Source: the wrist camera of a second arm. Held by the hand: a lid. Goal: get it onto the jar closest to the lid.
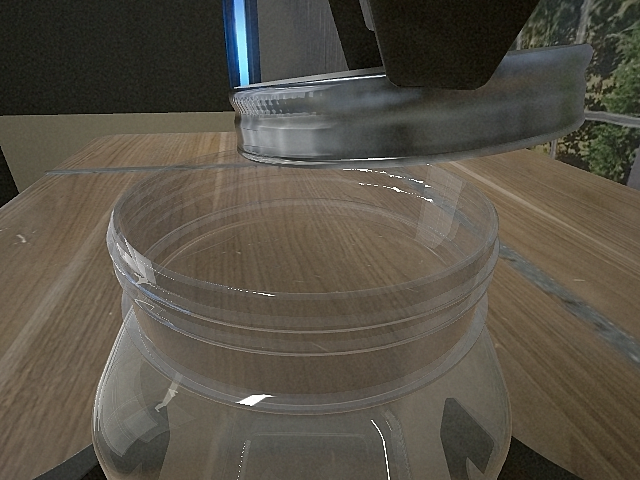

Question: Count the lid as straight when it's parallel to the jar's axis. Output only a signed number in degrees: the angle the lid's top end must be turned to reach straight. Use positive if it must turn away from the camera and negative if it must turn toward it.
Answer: -3
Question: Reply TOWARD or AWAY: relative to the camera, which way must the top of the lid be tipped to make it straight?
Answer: TOWARD
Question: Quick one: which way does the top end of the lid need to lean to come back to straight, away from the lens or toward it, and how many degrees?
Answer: Toward the lens, 3°
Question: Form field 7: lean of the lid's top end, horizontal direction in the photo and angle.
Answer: Left, 8°
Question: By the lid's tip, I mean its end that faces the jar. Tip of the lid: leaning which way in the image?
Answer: Right
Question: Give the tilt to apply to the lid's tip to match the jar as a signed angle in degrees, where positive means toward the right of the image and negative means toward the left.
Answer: -8°
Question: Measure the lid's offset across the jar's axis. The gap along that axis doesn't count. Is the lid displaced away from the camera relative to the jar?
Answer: Yes
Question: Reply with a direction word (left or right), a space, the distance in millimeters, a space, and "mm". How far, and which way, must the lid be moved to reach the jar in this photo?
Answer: left 20.1 mm
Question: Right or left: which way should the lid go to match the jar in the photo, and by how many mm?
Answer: Left, 20.1 mm
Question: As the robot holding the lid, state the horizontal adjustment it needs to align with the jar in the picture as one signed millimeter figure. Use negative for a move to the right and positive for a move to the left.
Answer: +20.1 mm
